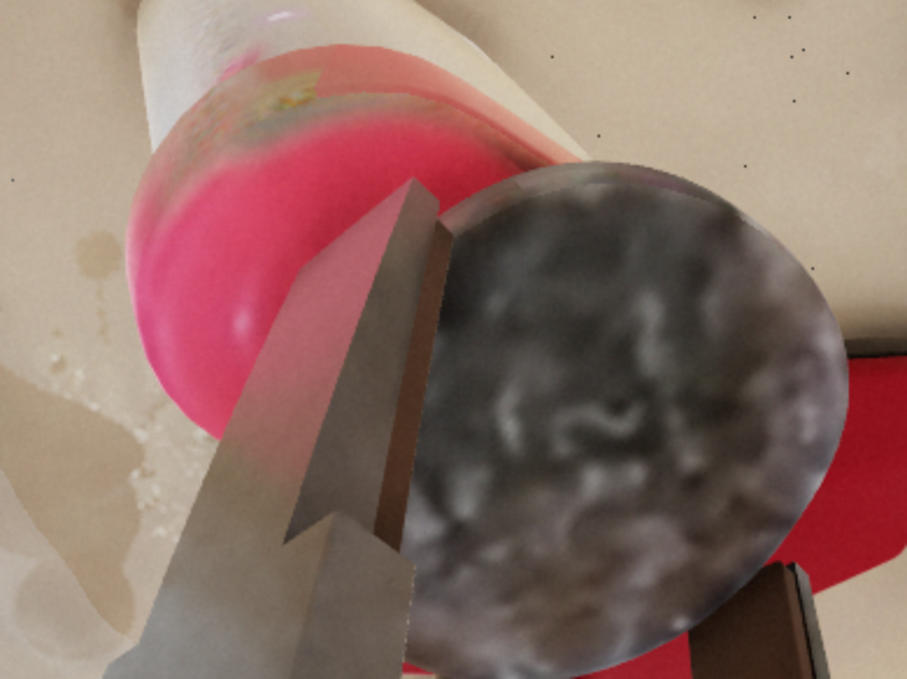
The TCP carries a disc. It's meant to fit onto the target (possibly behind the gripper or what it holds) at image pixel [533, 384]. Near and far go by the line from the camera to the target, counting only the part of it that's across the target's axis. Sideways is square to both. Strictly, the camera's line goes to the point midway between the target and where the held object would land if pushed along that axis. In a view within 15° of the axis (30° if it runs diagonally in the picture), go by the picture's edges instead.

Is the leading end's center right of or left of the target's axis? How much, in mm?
0 mm

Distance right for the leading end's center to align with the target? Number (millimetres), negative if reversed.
0

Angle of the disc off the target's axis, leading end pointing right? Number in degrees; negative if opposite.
+2

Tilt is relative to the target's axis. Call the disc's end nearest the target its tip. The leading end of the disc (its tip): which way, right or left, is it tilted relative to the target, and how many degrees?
Right, 2°

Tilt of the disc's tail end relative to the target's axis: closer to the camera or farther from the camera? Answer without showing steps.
closer

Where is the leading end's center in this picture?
(571,438)

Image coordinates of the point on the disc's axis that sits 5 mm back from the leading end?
(583,459)

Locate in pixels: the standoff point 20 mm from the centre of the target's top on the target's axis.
(601,489)

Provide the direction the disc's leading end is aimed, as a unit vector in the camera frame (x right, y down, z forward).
[-0.31, -0.51, 0.80]

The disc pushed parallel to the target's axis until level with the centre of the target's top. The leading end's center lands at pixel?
(536,383)

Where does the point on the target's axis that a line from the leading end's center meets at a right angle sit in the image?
(568,439)

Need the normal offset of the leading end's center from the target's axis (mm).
0 mm
